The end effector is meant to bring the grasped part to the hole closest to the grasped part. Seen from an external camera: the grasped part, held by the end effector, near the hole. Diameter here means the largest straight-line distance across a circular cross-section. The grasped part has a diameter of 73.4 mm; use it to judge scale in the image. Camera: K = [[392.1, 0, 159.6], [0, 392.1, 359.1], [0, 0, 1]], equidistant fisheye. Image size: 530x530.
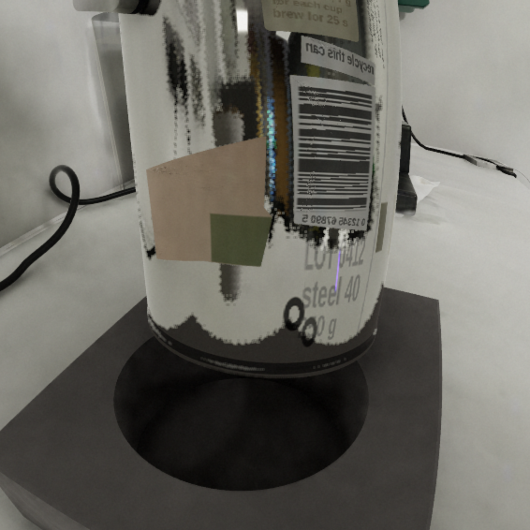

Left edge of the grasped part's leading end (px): [150, 306]
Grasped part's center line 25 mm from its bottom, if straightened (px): [261, 236]
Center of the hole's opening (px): [241, 379]
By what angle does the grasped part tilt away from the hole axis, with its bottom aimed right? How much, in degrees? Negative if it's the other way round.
-2.7
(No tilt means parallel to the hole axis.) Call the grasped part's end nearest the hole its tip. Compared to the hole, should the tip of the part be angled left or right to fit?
Right.
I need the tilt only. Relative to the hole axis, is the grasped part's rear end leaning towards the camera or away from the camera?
Away
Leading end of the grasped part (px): [262, 309]
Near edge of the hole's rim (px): [233, 490]
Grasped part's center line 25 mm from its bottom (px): [265, 233]
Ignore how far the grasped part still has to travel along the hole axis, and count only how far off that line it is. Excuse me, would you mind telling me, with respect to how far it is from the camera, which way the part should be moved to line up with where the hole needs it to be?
Nearer the camera
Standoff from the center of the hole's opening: 9 mm
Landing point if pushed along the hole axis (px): [262, 332]
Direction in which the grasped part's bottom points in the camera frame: [0.08, 0.83, 0.56]
